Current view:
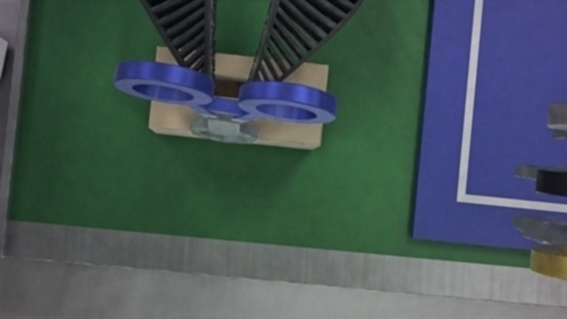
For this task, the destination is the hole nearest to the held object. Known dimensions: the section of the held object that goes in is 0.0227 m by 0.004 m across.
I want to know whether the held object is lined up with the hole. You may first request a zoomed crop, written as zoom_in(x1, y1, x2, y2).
zoom_in(130, 20, 340, 230)
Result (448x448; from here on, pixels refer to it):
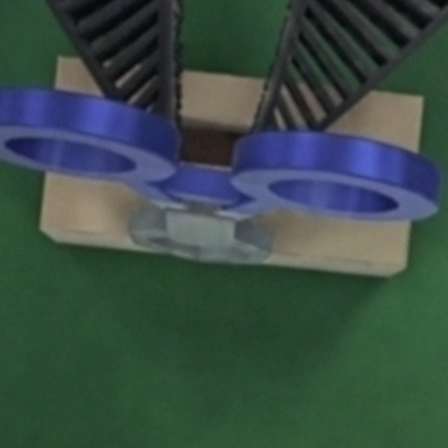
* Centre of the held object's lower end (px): (200, 249)
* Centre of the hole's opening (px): (232, 141)
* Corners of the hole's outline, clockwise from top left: (152, 107), (317, 125), (311, 176), (147, 158)
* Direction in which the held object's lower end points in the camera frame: [-0.08, 0.15, 0.99]
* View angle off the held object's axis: 10°
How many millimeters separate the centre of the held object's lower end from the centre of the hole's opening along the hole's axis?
Unclear when looking along the axis: roughly 0 to 12 mm. A side view would help.
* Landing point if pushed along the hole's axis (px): (200, 250)
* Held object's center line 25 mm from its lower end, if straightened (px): (198, 239)
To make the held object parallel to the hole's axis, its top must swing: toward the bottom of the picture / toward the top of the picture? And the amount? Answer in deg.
6° down
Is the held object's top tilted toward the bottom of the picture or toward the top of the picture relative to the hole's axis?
Up
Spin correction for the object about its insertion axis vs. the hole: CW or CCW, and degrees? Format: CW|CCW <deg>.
CCW 3
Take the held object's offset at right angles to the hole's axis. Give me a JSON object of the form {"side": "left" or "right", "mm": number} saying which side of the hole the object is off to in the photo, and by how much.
{"side": "left", "mm": 5.2}
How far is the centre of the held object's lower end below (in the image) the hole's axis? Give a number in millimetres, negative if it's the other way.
+18.0
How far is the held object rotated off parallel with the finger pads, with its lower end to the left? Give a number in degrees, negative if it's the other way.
+1
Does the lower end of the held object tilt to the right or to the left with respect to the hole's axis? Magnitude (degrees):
1° left
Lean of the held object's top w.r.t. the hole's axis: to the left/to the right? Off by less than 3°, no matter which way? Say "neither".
neither
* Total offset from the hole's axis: 18.8 mm
